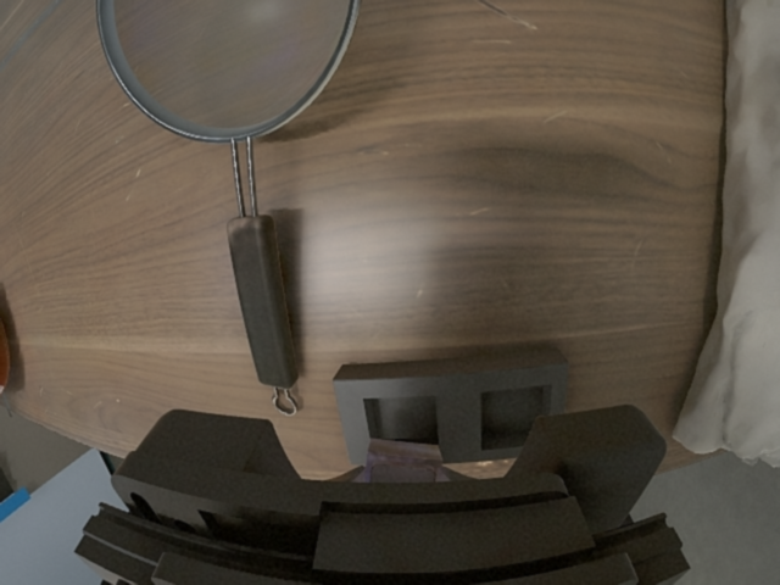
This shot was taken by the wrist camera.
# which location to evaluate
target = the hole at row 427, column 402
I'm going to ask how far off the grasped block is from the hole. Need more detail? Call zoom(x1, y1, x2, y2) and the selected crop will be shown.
zoom(280, 350, 470, 540)
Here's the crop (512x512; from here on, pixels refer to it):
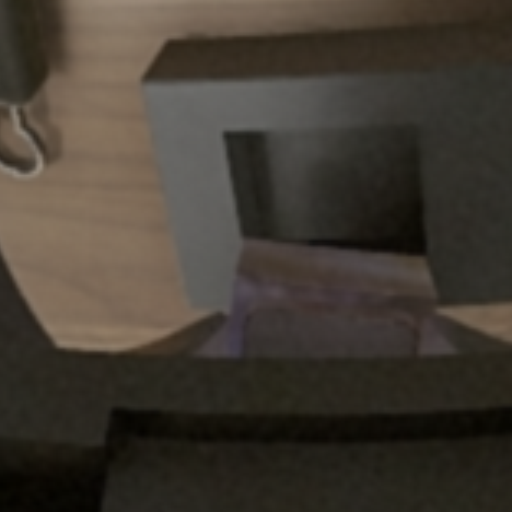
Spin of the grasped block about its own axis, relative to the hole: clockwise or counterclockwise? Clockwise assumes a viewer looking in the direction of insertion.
clockwise
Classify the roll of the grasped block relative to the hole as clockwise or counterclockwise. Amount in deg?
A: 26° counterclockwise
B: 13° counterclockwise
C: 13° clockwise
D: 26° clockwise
C
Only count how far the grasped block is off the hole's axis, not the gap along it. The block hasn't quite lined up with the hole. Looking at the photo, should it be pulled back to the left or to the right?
It should be pulled back to the left.
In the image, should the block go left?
Yes
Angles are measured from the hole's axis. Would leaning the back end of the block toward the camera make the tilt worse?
Yes
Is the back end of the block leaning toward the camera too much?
Yes
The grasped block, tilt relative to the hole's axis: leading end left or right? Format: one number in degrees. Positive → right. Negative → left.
-4
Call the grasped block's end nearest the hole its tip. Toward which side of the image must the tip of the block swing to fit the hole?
Right
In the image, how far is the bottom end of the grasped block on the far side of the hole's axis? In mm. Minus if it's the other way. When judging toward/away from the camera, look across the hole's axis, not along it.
19.1
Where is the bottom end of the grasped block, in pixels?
[322, 328]
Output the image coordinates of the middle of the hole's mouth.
[328, 209]
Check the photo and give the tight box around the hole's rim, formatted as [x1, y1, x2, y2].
[222, 122, 429, 283]
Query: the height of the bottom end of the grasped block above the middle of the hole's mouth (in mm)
10.6
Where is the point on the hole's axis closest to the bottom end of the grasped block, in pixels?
[321, 243]
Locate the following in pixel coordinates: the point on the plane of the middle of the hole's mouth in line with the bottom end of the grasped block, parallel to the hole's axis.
[329, 292]
